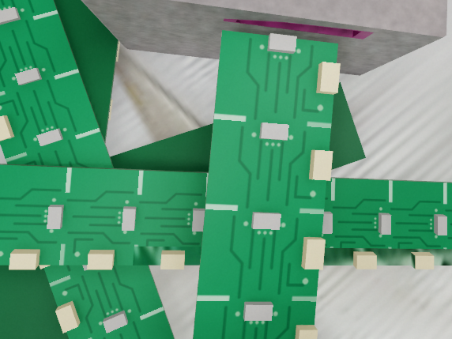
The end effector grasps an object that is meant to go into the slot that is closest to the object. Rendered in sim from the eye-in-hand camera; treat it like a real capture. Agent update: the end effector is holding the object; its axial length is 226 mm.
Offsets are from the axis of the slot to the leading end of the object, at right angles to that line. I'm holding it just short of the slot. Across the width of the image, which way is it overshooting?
To the left.
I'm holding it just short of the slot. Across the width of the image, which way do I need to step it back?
To the right.
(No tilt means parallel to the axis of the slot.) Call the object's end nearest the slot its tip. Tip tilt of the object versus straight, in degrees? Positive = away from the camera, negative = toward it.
-4°
